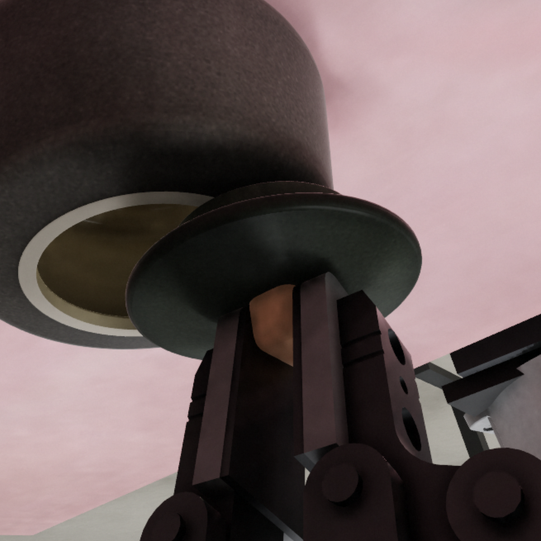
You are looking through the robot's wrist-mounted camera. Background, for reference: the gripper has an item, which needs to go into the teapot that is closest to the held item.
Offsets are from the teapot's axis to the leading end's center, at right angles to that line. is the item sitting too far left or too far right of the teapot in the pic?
too far right
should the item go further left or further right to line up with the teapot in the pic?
further left
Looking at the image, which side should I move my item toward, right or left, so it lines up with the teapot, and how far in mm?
Left, 25.3 mm
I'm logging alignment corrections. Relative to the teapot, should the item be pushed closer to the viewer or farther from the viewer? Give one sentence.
It should be pushed farther from the viewer.
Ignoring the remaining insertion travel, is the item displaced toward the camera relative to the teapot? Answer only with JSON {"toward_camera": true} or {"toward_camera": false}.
{"toward_camera": true}
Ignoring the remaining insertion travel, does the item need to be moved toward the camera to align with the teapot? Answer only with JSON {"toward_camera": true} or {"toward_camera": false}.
{"toward_camera": false}
